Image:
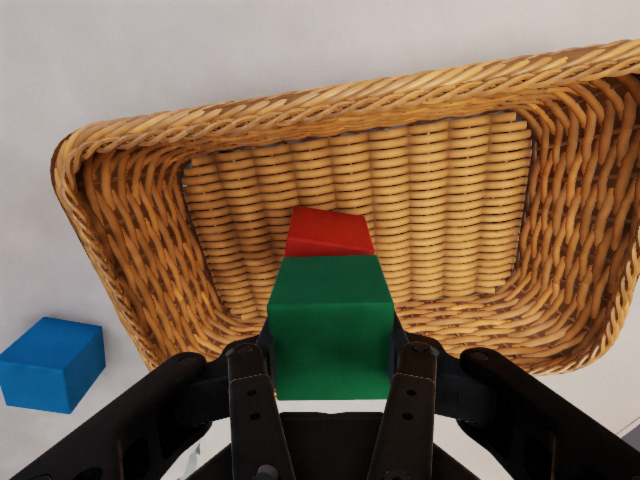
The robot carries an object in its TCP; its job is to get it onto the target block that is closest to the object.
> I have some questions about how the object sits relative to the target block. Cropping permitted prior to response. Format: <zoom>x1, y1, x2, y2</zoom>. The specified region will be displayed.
<zoom>170, 190, 390, 410</zoom>
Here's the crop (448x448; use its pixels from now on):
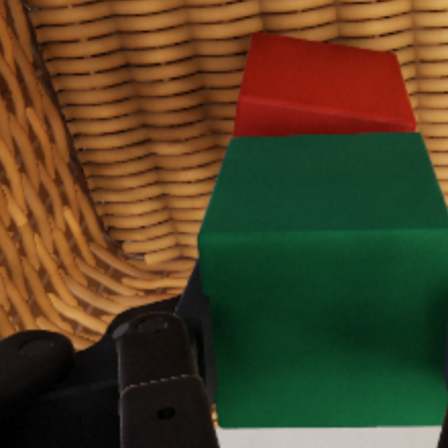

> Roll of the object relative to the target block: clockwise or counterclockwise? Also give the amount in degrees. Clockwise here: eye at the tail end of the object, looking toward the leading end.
12° counterclockwise

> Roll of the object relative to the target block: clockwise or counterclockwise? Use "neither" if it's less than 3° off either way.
counterclockwise

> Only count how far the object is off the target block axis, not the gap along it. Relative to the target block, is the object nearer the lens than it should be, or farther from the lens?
Farther

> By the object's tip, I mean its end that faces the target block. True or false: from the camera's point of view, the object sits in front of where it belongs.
False

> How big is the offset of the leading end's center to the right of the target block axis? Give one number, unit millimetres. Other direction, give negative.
+3.7

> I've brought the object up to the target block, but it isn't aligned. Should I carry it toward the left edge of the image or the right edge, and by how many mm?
The left edge, 3.7 mm

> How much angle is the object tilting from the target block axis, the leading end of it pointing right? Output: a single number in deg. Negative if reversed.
+1

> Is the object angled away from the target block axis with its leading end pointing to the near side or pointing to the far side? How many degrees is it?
7° to the far side
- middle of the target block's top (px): (313, 185)
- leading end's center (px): (328, 214)
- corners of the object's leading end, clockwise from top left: (229, 135), (422, 129), (419, 288), (243, 291)
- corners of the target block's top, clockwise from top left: (237, 95), (419, 122), (380, 263), (218, 242)
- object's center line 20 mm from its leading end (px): (328, 256)
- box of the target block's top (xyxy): [218, 95, 419, 263]
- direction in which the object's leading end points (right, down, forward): [0.03, -0.34, 0.94]
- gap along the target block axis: 11.0 mm
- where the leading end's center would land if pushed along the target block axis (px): (327, 191)
